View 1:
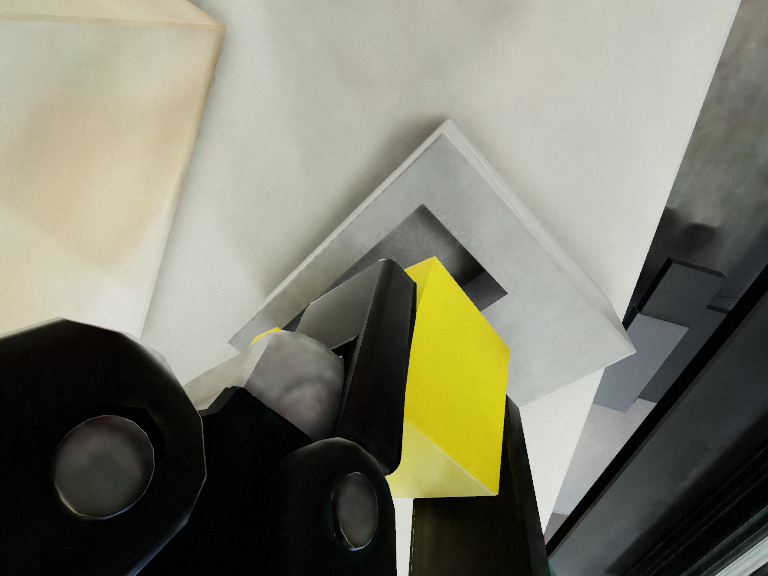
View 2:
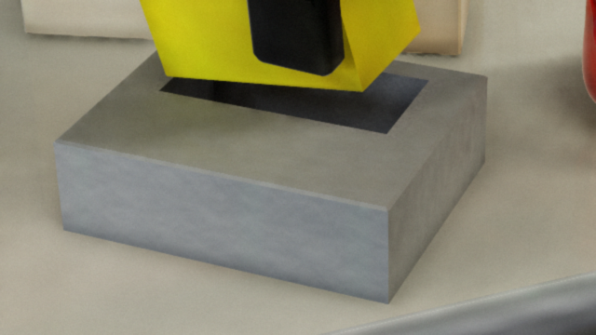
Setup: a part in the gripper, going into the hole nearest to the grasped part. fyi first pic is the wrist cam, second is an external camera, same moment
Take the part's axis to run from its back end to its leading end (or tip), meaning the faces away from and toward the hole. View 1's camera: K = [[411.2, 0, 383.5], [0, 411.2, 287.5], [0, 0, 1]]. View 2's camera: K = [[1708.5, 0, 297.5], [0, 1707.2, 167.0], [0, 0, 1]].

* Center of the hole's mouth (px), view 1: (375, 319)
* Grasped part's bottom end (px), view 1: (367, 340)
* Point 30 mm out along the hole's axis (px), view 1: (342, 402)
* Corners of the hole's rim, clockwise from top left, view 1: (268, 340), (422, 202), (508, 293), (341, 403)
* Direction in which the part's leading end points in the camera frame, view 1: [0.27, -0.66, 0.70]
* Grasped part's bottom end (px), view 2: (291, 55)
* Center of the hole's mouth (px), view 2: (294, 85)
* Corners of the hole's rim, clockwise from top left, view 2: (158, 90), (211, 41), (429, 80), (386, 134)
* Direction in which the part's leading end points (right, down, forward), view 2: [0.26, 0.83, 0.49]
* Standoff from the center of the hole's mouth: 9 mm
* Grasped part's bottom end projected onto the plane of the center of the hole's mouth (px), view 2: (292, 85)
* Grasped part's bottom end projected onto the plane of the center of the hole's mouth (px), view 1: (375, 321)
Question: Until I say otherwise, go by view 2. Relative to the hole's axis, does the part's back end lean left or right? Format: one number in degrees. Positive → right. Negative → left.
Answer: -13.6
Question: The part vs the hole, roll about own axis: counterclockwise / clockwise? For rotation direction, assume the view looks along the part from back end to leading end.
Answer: Clockwise
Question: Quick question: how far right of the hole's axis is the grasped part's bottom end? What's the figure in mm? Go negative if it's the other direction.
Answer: 0
